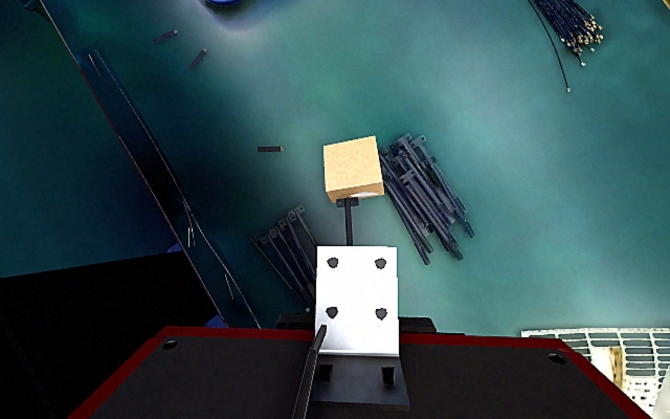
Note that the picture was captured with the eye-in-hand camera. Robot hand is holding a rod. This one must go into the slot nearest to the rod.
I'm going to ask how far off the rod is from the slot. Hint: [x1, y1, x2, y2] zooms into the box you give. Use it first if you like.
[290, 170, 410, 290]
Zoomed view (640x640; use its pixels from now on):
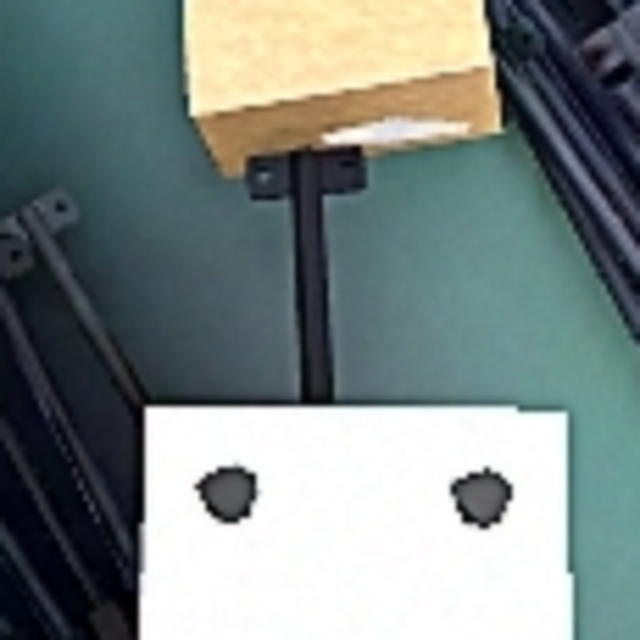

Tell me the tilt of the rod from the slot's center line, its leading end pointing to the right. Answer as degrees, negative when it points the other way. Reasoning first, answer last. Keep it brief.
Leading end at [304, 151]
30 mm back along its center line: [314, 330]
If it were straight, that would be at [320, 331]
The difference has a component of 6.5 px to the left
At about 6.96 px/mm, that's 6.5 / 6.96 = 0.9 mm
Its back end leans asin(0.9 / 30) = 2° that way, so its leading end points to the right
Answer: +2

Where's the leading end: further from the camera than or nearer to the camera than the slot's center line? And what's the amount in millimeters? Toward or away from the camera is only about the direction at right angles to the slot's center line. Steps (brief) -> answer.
Leading end at [304, 151], slot at [394, 130]
Gap along the axis ≈ 3.4 mm
Pushed straight in, it lands at [302, 132]
Its miss has a component of 8.6 px nearer to the camera
Scale that way ≈ 3.27 px/mm
Offset = 8.6 / 3.27 = 2.6 mm
Answer: nearer, 2.6 mm
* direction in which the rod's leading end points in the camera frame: [-0.02, -0.88, 0.48]
